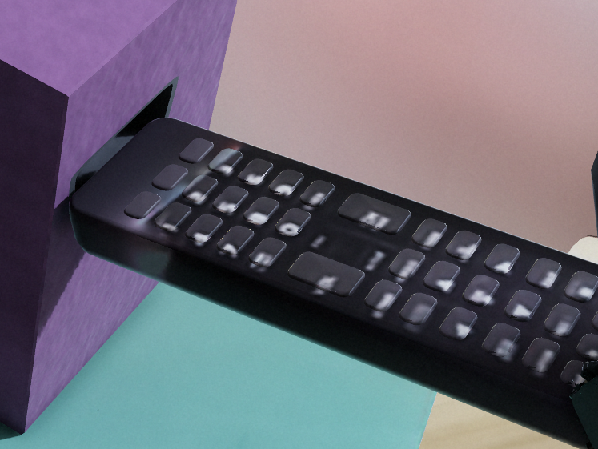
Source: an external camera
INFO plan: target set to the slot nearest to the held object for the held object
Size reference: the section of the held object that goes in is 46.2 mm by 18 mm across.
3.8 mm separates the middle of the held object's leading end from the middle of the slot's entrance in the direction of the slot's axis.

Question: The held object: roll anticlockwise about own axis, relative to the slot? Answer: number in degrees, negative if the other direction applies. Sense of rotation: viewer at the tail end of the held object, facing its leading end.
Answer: 1
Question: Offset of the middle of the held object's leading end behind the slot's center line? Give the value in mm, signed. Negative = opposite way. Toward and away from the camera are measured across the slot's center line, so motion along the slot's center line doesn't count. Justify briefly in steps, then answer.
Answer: Leading end at (112, 179), slot at (123, 150)
Gap along the axis ≈ 3.8 mm
Pushed straight in, it lands at (100, 173)
Its miss has a component of 8.4 px toward the viewer
Scale that way ≈ 1.23 px/mm
Offset = 8.4 / 1.23 = 6.8 mm
Final answer: -6.8
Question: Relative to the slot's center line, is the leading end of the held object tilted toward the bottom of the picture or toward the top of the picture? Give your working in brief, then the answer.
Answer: Leading end at (112, 179)
50 mm back along its center line: (277, 241)
If it were straight, that would be at (274, 269)
The difference has a component of 26.2 px toward the top of the picture
At about 3.95 px/mm, that's 26.2 / 3.95 = 6.6 mm
Its tail end leans asin(6.6 / 50) = 8° that way, so its leading end points toward the bottom of the picture
Final answer: down
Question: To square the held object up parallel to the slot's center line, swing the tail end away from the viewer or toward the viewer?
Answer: away
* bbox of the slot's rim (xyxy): [74, 85, 172, 212]
